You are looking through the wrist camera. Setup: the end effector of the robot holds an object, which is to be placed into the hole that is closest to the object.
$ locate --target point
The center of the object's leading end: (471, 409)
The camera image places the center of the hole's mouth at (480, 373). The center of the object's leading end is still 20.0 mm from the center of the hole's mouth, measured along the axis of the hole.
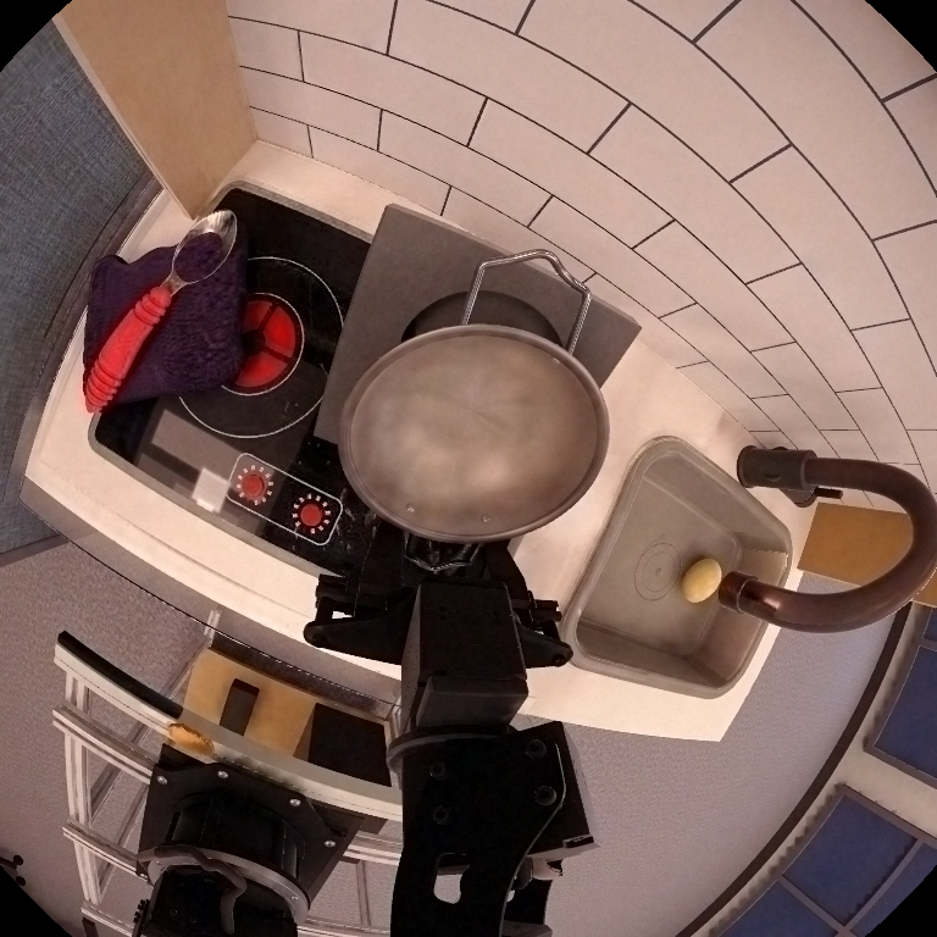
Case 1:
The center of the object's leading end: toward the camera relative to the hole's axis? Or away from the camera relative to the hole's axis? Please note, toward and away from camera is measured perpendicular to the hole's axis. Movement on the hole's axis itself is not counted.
away
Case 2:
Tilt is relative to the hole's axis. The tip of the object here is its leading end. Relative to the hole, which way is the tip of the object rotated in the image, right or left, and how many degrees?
Left, 5 degrees
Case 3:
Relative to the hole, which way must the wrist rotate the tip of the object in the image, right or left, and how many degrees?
Right, 5 degrees
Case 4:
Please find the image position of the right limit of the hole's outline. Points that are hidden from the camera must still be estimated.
(565, 380)
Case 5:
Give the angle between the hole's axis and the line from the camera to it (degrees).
27 degrees
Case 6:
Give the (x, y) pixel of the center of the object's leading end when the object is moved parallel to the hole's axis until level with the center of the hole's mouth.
(473, 386)
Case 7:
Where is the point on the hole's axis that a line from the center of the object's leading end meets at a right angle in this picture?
(479, 395)
